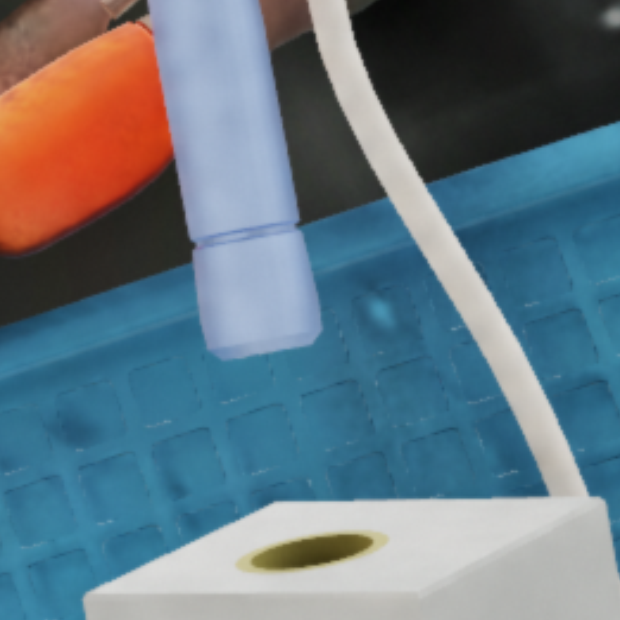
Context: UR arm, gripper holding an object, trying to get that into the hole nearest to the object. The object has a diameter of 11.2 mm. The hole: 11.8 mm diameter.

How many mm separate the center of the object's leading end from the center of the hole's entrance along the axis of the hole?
20 mm

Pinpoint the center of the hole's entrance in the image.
(312, 551)

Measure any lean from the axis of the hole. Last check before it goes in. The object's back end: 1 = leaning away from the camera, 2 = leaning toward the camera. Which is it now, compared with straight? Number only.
1

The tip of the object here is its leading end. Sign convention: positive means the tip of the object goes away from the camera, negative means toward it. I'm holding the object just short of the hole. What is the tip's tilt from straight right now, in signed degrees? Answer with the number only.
-11

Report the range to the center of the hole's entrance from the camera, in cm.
48.8 cm

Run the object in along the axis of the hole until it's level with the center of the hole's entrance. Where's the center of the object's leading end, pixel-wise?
(304, 560)

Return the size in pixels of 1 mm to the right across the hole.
10.6

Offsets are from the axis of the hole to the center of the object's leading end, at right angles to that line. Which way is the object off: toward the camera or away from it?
Toward the camera, 3 mm.

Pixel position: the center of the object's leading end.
(267, 352)

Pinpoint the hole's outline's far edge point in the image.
(309, 538)

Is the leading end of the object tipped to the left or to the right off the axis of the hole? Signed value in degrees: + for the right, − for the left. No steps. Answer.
0

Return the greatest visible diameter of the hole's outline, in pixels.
125

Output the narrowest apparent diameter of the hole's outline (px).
28

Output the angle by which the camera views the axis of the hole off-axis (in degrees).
77
